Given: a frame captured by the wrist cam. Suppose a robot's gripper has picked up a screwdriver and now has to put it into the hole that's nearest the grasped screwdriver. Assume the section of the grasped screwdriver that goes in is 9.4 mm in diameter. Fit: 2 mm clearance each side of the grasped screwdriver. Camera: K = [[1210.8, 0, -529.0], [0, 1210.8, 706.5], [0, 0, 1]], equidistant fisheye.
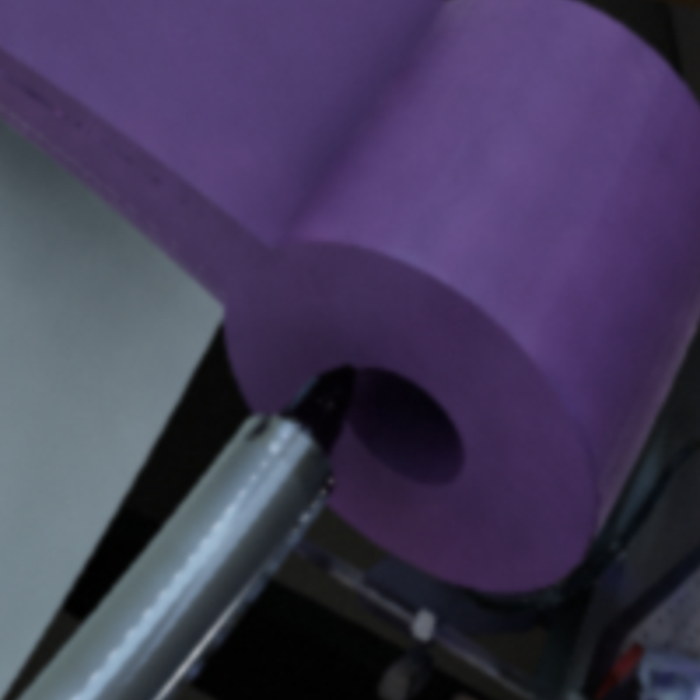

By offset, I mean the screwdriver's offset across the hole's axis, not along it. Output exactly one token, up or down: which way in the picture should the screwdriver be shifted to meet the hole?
down

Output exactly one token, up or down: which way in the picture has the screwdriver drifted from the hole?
up

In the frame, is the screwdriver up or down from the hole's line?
It's up from the line in the frame.

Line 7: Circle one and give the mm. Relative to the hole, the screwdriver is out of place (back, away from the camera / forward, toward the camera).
Forward, toward the camera, 3 mm
